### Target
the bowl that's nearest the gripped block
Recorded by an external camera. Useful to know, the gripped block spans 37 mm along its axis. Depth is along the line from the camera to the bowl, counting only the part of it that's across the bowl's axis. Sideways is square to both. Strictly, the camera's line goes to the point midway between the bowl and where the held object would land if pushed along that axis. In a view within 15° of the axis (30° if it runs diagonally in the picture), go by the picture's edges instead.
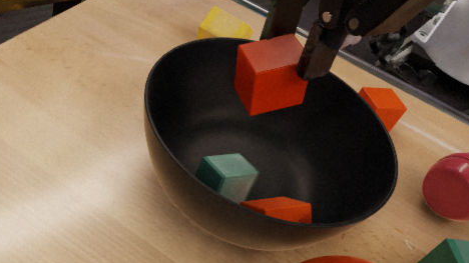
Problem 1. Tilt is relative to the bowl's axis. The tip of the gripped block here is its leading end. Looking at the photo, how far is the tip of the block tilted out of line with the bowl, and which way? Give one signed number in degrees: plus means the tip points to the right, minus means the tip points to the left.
12°

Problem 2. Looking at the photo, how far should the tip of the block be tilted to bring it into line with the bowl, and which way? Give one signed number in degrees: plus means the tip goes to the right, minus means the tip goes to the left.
-12°

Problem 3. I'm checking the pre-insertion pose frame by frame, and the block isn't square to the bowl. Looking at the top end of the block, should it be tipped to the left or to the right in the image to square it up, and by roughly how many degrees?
To the right, about 12°

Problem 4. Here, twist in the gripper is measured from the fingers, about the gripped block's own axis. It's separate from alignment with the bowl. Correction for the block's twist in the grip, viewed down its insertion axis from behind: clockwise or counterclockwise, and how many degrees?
Counterclockwise 12°

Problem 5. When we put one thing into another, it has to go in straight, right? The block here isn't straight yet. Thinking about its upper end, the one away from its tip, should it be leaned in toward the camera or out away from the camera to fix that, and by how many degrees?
Out away from the camera, 11 degrees.

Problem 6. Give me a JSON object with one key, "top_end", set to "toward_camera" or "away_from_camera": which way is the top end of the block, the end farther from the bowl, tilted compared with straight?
{"top_end": "toward_camera"}

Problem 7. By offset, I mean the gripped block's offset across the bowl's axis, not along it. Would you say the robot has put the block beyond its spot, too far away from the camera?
Yes

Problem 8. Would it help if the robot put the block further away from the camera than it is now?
No

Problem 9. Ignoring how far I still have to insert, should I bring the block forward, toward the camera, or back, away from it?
I should bring it forward.

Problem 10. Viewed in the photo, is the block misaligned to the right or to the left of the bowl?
Left

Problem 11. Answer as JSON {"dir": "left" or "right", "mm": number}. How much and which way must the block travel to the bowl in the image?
{"dir": "right", "mm": 9.0}

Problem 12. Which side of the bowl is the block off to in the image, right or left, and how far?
Left, 9.0 mm
